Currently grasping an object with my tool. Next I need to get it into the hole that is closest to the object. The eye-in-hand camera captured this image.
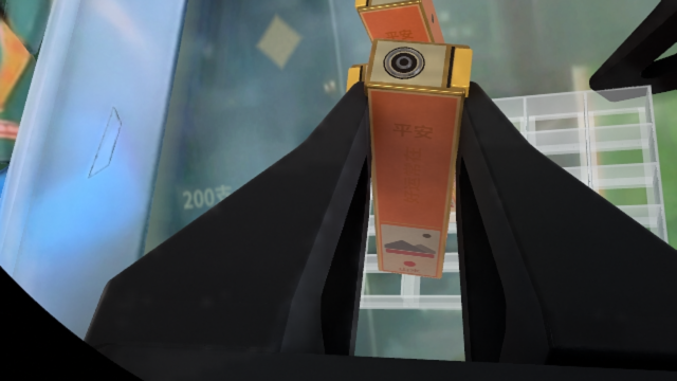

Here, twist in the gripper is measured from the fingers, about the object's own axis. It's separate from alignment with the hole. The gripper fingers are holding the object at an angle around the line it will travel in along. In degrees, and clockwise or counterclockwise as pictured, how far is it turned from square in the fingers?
5.8 degrees, clockwise
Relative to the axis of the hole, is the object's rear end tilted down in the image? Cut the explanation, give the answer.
No
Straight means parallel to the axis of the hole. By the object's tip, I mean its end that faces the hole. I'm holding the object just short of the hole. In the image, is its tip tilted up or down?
Down
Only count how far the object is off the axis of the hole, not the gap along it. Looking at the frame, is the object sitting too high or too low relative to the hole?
Too low
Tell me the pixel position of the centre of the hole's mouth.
(432, 274)
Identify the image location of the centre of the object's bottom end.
(411, 257)
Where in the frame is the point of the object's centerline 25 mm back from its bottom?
(413, 214)
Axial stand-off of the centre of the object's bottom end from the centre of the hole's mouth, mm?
29 mm
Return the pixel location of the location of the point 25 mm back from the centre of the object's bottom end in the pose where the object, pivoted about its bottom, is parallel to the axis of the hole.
(389, 223)
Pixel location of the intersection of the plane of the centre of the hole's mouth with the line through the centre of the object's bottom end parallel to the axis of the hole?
(432, 287)
